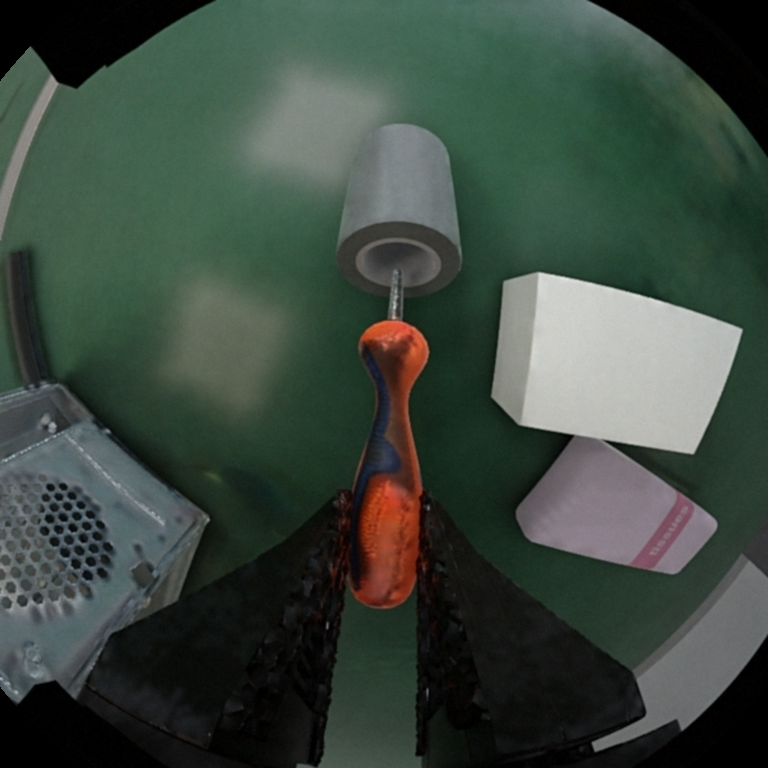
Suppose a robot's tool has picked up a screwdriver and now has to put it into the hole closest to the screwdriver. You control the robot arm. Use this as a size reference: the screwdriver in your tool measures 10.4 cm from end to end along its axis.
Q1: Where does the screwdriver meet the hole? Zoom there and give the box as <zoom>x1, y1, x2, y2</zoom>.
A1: <zoom>240, 130, 600, 490</zoom>
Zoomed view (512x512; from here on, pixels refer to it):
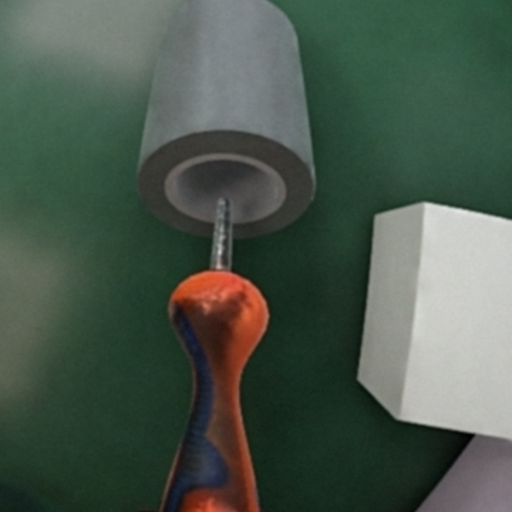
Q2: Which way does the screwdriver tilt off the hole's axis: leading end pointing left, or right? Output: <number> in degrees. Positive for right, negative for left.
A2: 1
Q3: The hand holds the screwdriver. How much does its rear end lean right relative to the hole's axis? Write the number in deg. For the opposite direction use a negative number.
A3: -1
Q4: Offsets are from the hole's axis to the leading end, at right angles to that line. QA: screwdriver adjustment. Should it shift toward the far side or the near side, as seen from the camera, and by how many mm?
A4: Near side, 2.5 mm
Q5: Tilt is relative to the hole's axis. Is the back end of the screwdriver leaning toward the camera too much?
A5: No
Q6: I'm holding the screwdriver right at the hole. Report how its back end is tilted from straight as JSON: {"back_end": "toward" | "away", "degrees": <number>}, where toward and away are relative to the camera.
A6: {"back_end": "away", "degrees": 15}
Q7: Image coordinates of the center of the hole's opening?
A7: [225, 191]
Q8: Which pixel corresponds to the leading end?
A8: [225, 200]
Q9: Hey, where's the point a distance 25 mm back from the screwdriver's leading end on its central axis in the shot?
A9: [219, 314]
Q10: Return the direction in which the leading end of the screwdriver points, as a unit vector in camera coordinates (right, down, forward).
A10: [0.05, -1.00, 0.06]
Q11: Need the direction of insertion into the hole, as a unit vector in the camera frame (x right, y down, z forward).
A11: [0.05, -0.95, 0.31]
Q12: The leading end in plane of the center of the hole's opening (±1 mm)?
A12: Yes
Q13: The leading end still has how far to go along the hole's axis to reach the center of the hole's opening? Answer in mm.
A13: 0.3 mm
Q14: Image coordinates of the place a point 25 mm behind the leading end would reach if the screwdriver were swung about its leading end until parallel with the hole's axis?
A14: [221, 305]
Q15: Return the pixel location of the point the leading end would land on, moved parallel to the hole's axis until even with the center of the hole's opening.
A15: [225, 199]
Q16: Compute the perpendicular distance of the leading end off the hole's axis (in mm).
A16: 2.5
